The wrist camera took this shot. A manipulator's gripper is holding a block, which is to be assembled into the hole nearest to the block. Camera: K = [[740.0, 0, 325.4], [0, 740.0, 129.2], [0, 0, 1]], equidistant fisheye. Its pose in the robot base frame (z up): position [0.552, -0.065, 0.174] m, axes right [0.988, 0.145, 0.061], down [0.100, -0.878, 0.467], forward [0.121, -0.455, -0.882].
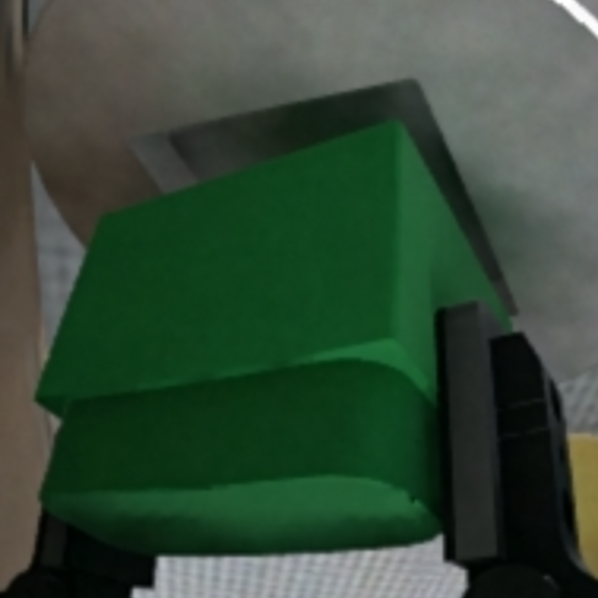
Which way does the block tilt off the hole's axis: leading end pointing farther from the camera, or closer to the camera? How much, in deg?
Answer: 3.5° farther
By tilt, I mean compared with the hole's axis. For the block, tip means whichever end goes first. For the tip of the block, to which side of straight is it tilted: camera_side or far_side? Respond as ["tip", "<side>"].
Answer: ["tip", "far_side"]
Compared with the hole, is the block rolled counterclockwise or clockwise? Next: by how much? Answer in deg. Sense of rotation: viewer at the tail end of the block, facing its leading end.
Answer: 1.6° counterclockwise
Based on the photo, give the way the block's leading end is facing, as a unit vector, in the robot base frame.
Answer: [0.11, 0.24, -0.96]
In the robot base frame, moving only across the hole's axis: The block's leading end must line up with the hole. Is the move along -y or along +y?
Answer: +y
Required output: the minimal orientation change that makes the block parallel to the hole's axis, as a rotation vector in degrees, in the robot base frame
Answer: [3, -10, -2]
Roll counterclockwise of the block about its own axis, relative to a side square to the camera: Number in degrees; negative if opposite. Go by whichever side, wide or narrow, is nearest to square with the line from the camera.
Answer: +31.9
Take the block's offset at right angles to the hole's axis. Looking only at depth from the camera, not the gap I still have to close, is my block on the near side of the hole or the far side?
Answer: It's on the far side.
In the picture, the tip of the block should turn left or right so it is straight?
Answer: right
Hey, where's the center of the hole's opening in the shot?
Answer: (326, 231)
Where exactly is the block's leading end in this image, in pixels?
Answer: (315, 278)
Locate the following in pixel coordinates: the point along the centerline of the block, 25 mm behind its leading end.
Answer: (301, 390)
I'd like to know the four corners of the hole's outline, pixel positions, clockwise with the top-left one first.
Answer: (124, 138), (416, 76), (520, 315), (268, 328)
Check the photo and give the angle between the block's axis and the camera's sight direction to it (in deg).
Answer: 52.6
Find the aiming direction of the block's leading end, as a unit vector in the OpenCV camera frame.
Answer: [0.08, -0.65, 0.75]
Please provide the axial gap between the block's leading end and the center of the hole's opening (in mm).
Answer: 9.4
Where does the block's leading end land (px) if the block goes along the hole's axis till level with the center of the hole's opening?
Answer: (328, 242)
